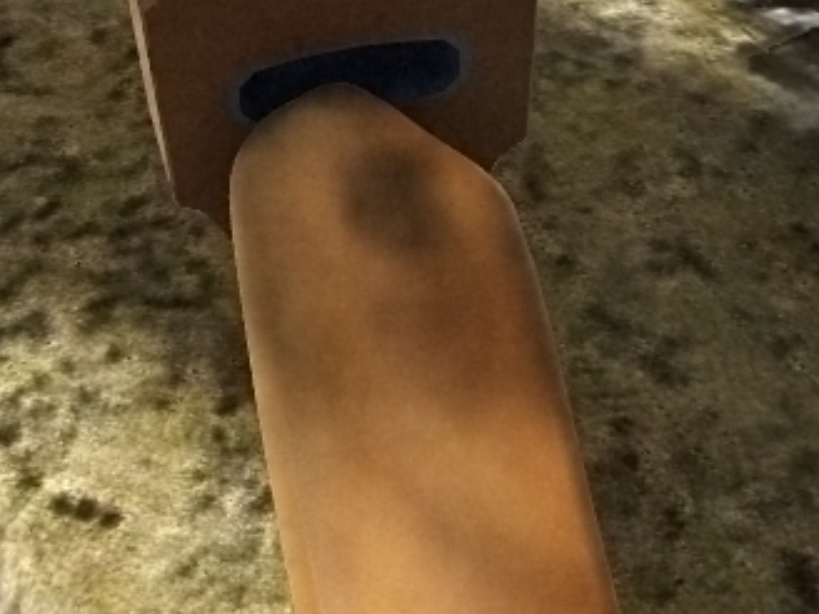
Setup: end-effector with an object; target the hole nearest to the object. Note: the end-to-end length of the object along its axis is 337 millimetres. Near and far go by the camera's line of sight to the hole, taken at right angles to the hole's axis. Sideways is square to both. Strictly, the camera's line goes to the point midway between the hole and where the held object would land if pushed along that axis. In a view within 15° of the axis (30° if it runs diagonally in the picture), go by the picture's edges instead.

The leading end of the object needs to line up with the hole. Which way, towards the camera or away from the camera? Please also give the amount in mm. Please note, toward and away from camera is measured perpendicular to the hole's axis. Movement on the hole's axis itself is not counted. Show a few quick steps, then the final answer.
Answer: Leading end at (331, 111), hole at (351, 81)
Gap along the axis ≈ 1.3 mm
Pushed straight in, it lands at (329, 107)
Its miss has a component of 14.0 px away from the camera
Scale that way ≈ 5.96 px/mm
Offset = 14.0 / 5.96 = 2.3 mm
=> Towards, 2.3 mm
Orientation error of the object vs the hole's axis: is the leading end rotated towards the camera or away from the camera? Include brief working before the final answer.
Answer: Leading end at (331, 111)
50 mm back along its center line: (383, 327)
If it were straight, that would be at (433, 346)
The difference has a component of 34.1 px towards the camera
At about 6.03 px/mm, that's 34.1 / 6.03 = 5.7 mm
Its tail end leans asin(5.7 / 50) = 7° that way, so its leading end points away from the camera
=> Away
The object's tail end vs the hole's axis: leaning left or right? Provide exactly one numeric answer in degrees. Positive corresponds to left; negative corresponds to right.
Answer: 5
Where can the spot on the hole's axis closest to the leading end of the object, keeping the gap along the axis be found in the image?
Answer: (353, 85)
